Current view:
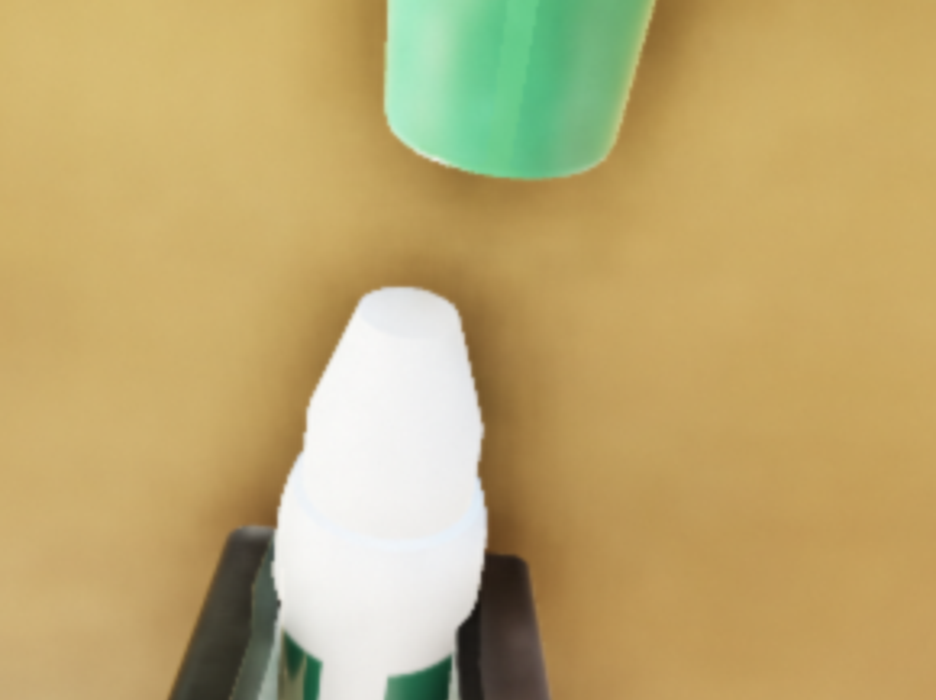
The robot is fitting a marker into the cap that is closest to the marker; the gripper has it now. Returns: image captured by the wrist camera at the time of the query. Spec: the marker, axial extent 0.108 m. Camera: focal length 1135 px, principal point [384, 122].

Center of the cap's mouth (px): [498, 126]
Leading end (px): [408, 312]
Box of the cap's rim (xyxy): [396, 86, 602, 174]
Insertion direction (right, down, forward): [0.10, -0.91, -0.41]
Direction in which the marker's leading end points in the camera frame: [0.10, -0.93, -0.35]
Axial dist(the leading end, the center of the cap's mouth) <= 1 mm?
No
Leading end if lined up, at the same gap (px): [466, 337]
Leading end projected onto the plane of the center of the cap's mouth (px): [434, 105]
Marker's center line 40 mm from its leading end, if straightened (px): [364, 668]
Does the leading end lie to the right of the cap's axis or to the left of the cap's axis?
Left
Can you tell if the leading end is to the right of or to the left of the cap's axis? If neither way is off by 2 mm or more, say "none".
Left
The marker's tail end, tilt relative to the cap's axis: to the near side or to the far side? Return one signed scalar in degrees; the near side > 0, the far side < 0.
4
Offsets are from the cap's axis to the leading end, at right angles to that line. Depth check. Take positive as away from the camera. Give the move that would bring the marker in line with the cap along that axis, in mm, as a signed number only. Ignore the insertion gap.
-2.3
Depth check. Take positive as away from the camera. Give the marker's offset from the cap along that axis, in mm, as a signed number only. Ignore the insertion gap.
+2.3
